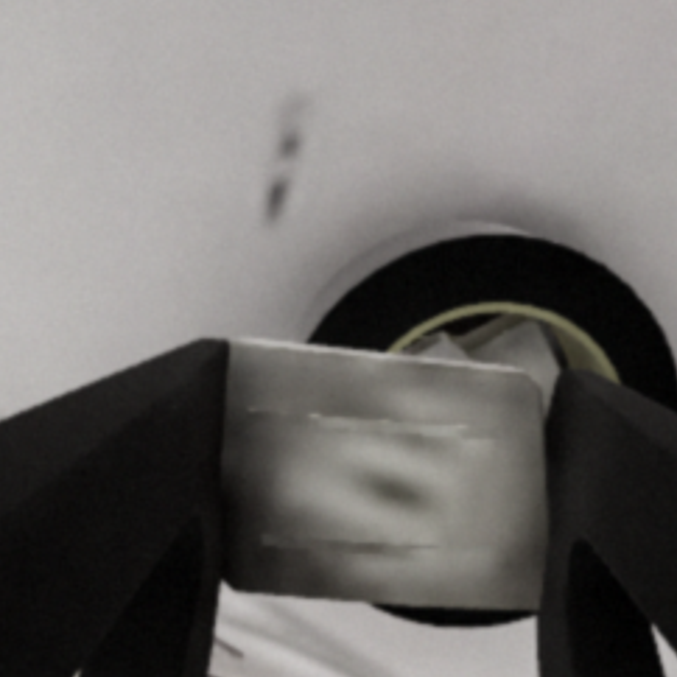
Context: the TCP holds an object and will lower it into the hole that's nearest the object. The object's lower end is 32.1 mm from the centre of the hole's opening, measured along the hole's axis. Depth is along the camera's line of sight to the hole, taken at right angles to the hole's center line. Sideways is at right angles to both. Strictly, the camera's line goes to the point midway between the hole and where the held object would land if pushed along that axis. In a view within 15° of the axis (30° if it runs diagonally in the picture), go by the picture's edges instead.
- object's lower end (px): (386, 464)
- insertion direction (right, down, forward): [-0.18, -0.20, 0.96]
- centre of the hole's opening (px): (492, 448)
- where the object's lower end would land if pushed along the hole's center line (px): (356, 372)
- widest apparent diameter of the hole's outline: 276 px
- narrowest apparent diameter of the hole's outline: 249 px
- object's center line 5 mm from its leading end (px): (387, 475)
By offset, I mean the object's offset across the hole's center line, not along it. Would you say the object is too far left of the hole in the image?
Yes
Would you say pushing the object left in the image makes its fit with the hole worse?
Yes
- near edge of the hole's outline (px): (429, 329)
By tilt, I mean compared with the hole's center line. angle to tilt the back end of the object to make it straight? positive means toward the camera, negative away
-11.8°
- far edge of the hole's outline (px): (547, 552)
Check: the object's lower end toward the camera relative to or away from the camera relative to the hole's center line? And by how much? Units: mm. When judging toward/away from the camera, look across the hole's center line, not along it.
18 mm toward
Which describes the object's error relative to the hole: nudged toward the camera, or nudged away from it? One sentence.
It's nudged toward the camera.
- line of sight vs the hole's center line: 24.7°
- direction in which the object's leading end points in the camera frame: [-0.09, -0.02, 1.00]
